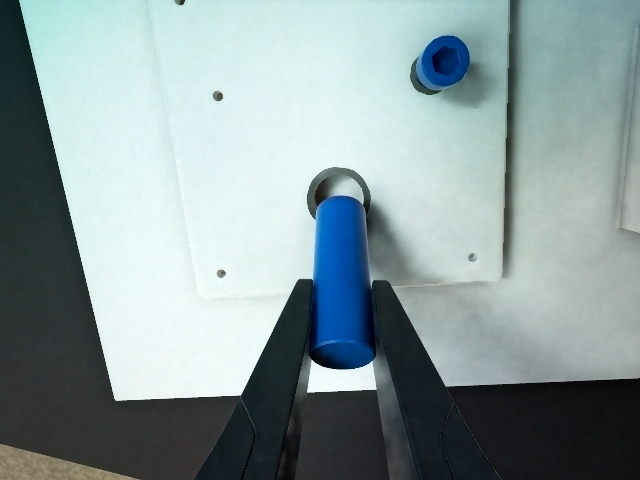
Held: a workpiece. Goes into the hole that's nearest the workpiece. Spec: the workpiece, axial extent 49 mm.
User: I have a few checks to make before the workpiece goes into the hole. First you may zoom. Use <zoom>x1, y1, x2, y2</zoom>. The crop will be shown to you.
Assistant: <zoom>160, 40, 530, 410</zoom>
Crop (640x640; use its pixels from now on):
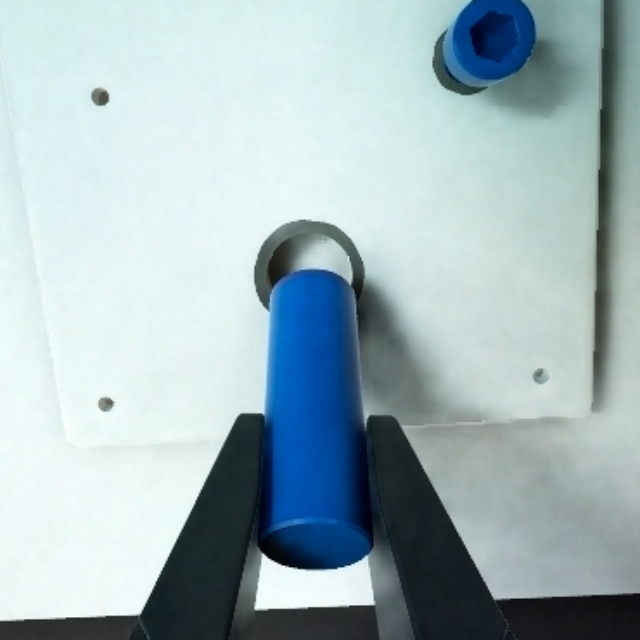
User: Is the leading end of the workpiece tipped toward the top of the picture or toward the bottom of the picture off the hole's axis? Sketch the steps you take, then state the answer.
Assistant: Leading end at [312, 299]
30 mm back along its center line: [314, 431]
If it were straight, that would be at [313, 332]
The difference has a component of 108.5 px toward the bottom of the picture
At about 6.37 px/mm, that's 108.5 / 6.37 = 17.0 mm
Its rear end leans asin(17.0 / 30) = 35° that way, so its leading end points toward the top of the picture
Answer: up
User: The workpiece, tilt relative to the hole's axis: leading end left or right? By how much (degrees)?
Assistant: 1° left
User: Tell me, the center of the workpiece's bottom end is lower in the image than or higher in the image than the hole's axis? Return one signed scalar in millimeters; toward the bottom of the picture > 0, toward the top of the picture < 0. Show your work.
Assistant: Leading end at [312, 299], hole at [309, 276]
Gap along the axis ≈ 7.4 mm
Pushed straight in, it lands at [312, 293]
Its miss has a component of 16.7 px toward the bottom of the picture
Scale that way ≈ 4.99 px/mm
Offset = 16.7 / 4.99 = 3.3 mm
Answer: +3.3
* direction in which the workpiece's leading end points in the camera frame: [0.03, -0.74, 0.67]
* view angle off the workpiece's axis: 44°
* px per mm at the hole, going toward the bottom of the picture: 5.0
